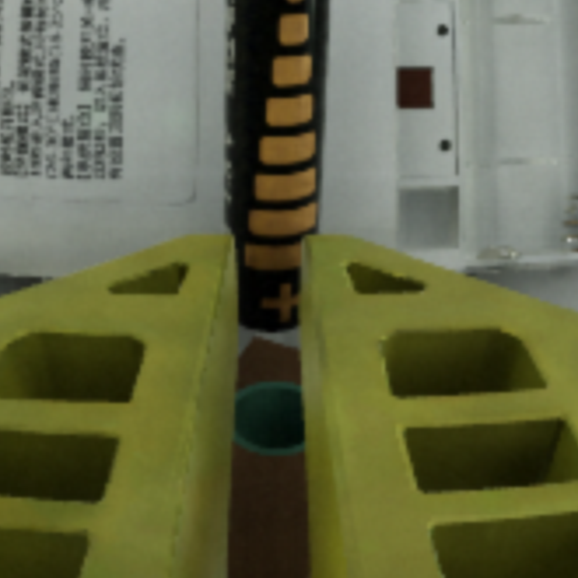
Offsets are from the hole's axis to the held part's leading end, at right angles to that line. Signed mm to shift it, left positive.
-0.9 mm
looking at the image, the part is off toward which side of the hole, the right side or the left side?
the left side
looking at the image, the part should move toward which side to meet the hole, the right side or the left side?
the right side
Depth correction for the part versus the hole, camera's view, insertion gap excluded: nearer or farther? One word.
farther
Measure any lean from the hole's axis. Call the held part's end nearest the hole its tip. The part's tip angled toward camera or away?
toward
